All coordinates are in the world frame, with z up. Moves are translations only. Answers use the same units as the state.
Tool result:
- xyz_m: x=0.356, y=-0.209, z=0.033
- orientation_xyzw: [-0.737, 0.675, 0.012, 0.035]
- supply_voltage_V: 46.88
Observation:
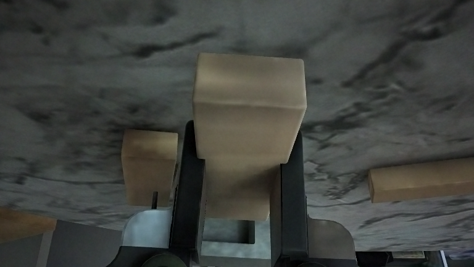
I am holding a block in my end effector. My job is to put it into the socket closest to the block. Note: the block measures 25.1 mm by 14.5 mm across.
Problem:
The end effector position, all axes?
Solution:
x=0.356, y=-0.209, z=0.033
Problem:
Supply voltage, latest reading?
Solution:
46.88 V
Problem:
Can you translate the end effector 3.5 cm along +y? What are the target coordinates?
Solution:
x=0.356, y=-0.174, z=0.033
